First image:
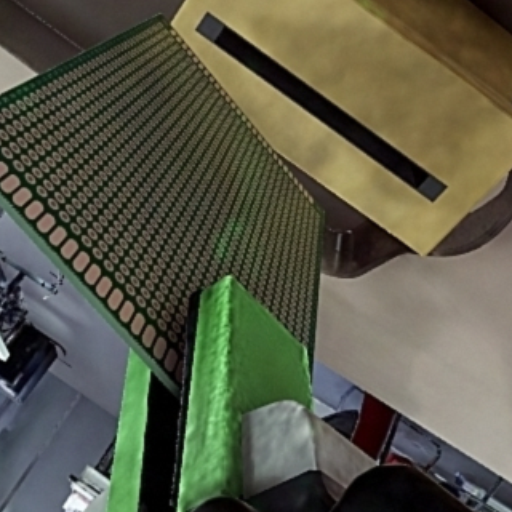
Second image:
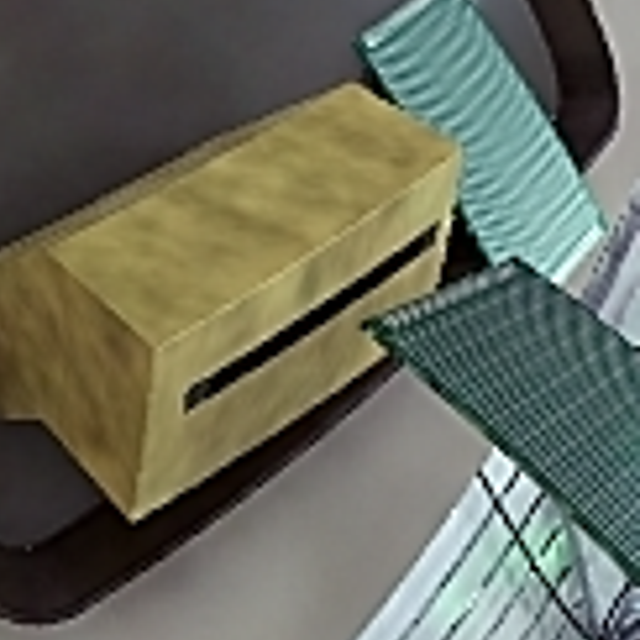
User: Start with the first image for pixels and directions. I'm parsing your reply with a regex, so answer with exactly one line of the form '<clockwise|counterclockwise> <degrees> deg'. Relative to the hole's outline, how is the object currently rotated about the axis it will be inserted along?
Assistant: clockwise 15 deg

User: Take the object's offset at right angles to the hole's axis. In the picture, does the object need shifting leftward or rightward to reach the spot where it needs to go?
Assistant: It needs shifting rightward.

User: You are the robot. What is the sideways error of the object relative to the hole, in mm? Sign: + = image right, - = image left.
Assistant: -23 mm
